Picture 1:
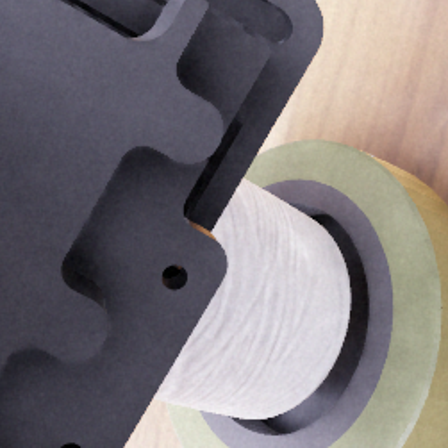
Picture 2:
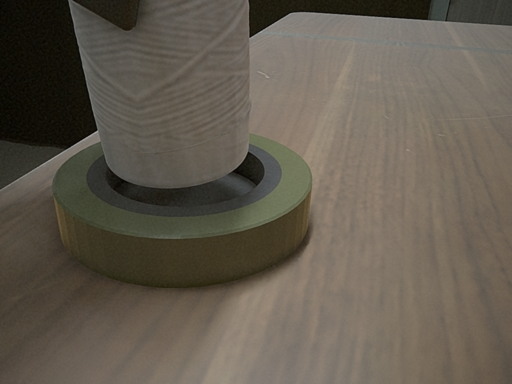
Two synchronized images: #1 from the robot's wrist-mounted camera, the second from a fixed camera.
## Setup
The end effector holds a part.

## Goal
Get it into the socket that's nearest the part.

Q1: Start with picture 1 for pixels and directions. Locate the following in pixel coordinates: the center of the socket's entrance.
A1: x=273, y=313
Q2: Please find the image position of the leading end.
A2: x=269, y=313
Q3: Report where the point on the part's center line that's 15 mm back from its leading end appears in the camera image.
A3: x=225, y=295
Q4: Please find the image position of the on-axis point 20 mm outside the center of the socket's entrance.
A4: x=212, y=296
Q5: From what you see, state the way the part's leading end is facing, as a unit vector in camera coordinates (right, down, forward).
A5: [0.76, 0.39, 0.53]
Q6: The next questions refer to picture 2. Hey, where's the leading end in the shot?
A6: x=179, y=156
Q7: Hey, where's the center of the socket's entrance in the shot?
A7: x=186, y=168
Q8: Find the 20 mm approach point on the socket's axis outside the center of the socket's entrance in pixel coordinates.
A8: x=184, y=113
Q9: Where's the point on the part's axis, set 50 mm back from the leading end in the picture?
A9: x=162, y=5
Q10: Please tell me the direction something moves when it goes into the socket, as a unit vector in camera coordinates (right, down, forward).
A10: [-0.03, 0.89, 0.46]
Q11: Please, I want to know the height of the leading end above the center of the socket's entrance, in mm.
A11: 4.0 mm
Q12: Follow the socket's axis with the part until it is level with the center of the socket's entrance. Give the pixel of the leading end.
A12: x=179, y=167
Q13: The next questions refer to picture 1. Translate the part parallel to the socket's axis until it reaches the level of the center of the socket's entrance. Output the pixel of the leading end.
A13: x=281, y=316
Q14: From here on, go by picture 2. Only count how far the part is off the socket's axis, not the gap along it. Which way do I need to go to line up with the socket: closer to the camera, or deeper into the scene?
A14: Closer to the camera.
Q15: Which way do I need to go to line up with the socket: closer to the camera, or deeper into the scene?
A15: Closer to the camera.
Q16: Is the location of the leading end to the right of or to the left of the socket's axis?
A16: left
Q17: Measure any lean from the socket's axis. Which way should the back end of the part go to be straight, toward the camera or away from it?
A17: Away from the camera, by 3.5°.
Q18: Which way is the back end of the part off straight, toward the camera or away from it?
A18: Toward the camera, by 3.5°.
